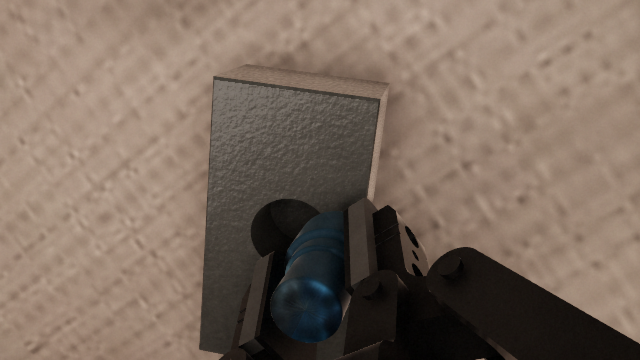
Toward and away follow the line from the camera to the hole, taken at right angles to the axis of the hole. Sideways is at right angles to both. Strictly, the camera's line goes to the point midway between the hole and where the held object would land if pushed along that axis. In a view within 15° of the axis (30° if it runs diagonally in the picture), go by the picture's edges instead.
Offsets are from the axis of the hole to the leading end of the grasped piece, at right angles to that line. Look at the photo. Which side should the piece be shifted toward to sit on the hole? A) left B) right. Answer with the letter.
A
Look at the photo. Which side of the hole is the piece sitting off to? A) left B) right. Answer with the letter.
B
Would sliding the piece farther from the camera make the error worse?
No
